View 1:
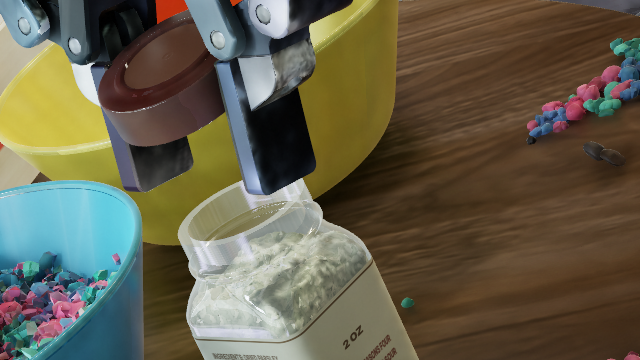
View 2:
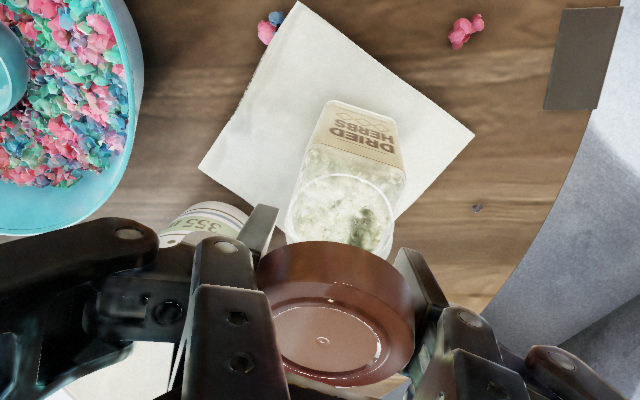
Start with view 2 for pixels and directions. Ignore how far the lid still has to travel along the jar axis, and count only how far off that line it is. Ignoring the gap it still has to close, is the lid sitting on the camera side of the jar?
Yes
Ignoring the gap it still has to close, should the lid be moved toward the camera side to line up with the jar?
No
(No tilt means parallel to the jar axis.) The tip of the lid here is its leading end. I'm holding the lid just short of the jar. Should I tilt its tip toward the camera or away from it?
Away from the camera.
